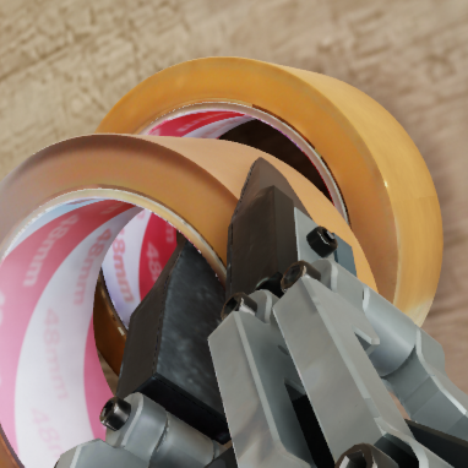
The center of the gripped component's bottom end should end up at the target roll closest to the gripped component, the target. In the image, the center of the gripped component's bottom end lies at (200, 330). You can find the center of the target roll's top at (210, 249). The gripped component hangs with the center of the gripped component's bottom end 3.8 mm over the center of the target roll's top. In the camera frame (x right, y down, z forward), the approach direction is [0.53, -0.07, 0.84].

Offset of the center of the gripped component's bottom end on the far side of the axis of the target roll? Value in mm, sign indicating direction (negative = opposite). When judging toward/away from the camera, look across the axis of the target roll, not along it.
7.6

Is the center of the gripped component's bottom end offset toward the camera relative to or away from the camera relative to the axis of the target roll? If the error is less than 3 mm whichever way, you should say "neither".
Away

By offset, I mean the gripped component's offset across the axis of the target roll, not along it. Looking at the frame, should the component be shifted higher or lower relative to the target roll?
Higher

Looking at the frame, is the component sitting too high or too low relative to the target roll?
Too low
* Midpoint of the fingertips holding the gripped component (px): (238, 191)
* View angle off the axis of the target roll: 31 deg
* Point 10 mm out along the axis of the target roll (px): (190, 253)
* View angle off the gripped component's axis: 34 deg
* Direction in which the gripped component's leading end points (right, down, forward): [0.54, -0.06, 0.84]
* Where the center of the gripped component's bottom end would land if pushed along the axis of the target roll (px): (207, 328)
